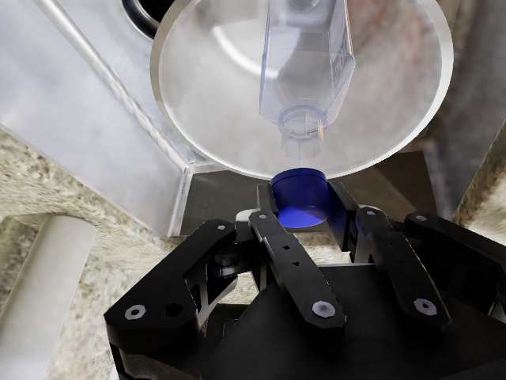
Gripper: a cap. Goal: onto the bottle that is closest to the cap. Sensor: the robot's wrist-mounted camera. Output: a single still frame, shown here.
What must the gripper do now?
Swing the cap's back end 7° left and 4° towards the camera, pivoting on its leading end. Shift the cap 3 mm right and 4 mm away from the camera. Then push it straight on.
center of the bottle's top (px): (302,149)
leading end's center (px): (297,182)
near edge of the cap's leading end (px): (297,168)
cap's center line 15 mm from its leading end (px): (300,207)
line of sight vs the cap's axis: 62°
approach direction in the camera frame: [0.08, -0.86, 0.50]
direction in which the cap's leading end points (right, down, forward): [-0.05, -0.89, 0.46]
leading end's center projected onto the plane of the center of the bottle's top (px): (297,145)
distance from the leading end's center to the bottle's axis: 5 mm
